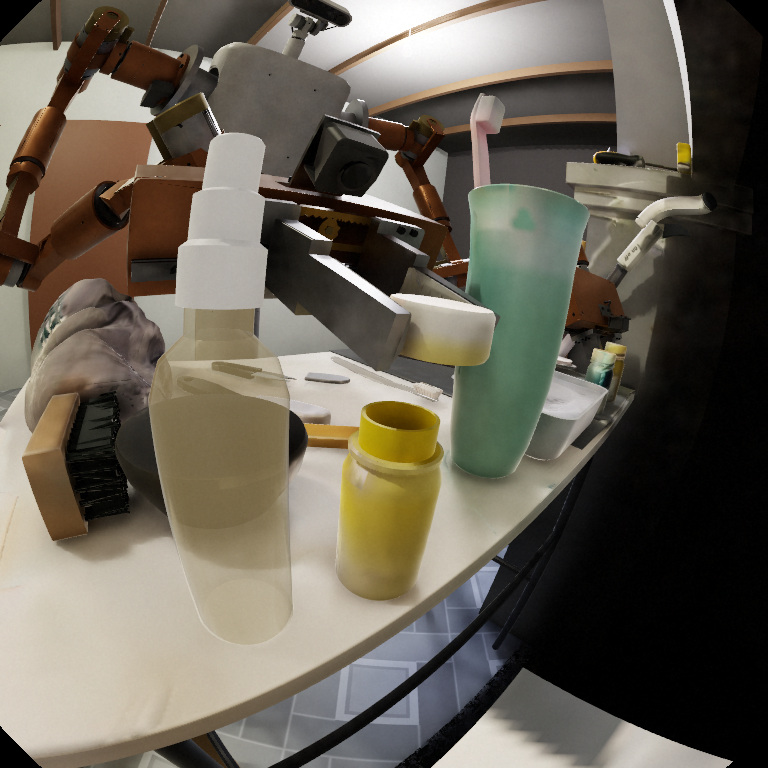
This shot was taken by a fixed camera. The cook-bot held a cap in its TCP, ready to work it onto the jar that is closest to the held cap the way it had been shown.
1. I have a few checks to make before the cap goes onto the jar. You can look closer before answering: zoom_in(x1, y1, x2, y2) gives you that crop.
zoom_in(280, 300, 550, 570)
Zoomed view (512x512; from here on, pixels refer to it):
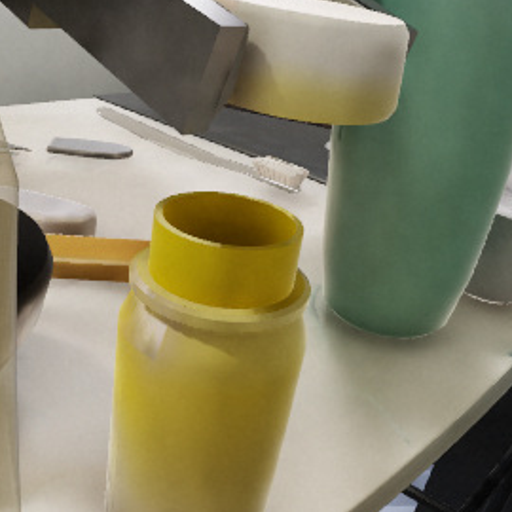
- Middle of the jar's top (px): (229, 217)
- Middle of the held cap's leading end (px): (293, 94)
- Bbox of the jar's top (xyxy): [154, 191, 304, 250]
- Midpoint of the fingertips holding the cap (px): (312, 71)
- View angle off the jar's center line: 69 degrees
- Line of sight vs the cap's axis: 78 degrees
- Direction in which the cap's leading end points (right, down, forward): [-0.13, 0.94, 0.33]
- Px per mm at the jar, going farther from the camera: 2.1
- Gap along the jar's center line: 23.7 mm
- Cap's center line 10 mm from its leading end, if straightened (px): (303, 29)
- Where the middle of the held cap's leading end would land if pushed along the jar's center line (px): (270, 237)
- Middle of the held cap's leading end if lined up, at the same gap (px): (249, 81)
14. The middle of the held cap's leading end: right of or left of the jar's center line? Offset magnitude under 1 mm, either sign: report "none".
Right
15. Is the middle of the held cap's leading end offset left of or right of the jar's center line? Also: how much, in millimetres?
Right, 7.2 mm
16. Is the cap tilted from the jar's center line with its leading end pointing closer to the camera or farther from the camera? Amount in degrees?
Farther, 2 degrees
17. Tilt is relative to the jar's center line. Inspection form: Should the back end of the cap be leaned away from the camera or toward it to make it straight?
The back end should be leaned 2° away from the camera.
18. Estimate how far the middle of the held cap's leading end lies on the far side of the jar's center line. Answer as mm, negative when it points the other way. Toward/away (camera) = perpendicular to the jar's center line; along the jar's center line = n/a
-6.0
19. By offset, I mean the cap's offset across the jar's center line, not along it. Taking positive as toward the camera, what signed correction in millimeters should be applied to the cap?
-6.0 mm
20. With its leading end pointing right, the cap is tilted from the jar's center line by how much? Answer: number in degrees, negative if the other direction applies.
-1
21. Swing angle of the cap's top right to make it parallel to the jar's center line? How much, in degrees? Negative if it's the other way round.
-1
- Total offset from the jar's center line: 9.4 mm
